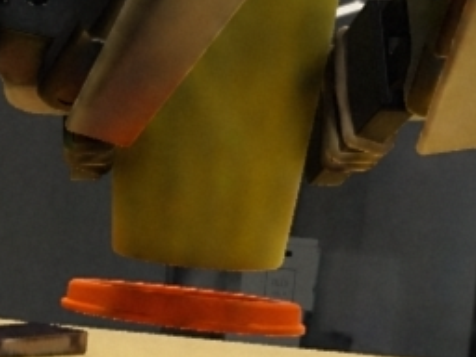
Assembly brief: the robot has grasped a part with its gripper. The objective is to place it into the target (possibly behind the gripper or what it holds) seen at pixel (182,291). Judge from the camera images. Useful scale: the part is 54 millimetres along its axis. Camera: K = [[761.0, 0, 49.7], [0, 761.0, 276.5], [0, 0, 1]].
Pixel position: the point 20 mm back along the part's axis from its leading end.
[205, 165]
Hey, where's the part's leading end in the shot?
[195, 258]
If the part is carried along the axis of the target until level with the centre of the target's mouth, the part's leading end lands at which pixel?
[191, 292]
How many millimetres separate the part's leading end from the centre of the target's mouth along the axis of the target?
8 mm
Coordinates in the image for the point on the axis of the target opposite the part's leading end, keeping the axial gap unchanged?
[186, 257]
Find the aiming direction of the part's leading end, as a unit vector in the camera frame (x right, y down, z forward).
[-0.08, 0.99, 0.15]
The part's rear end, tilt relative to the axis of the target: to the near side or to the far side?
near side
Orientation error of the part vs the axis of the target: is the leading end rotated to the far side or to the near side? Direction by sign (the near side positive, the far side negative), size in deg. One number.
-7
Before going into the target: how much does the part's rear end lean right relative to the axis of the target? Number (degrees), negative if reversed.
0
